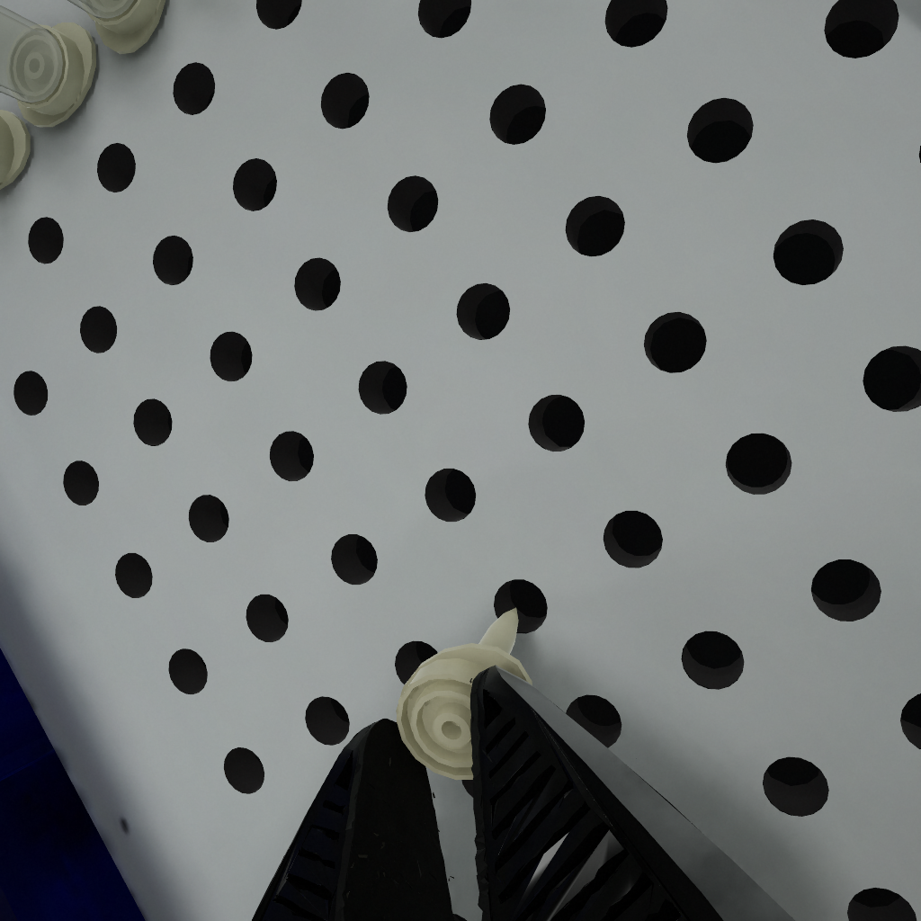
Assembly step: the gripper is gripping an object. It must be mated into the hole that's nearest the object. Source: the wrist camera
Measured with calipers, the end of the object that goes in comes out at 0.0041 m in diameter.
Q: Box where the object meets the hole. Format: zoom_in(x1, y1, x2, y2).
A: zoom_in(440, 550, 590, 700)
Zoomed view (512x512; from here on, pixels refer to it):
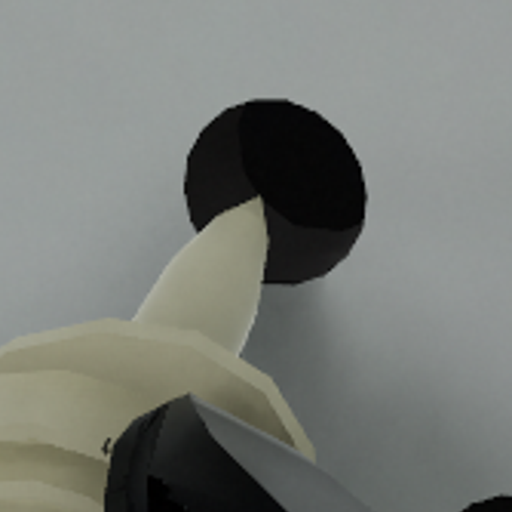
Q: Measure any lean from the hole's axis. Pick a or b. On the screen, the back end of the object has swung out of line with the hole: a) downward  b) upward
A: a
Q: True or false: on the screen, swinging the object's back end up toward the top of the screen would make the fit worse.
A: False
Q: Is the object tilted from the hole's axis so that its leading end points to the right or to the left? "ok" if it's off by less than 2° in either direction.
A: ok
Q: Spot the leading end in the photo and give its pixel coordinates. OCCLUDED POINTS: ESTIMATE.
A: (260, 195)
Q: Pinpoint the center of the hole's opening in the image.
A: (274, 192)
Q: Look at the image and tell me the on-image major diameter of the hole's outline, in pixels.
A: 192
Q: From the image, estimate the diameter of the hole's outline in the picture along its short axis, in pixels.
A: 175
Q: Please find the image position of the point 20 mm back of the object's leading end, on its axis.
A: (161, 384)
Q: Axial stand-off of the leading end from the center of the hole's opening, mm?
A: 1.4 mm
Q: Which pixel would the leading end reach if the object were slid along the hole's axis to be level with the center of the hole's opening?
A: (267, 189)
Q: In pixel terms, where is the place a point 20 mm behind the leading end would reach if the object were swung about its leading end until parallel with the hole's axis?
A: (149, 304)
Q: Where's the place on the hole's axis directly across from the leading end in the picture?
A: (267, 198)
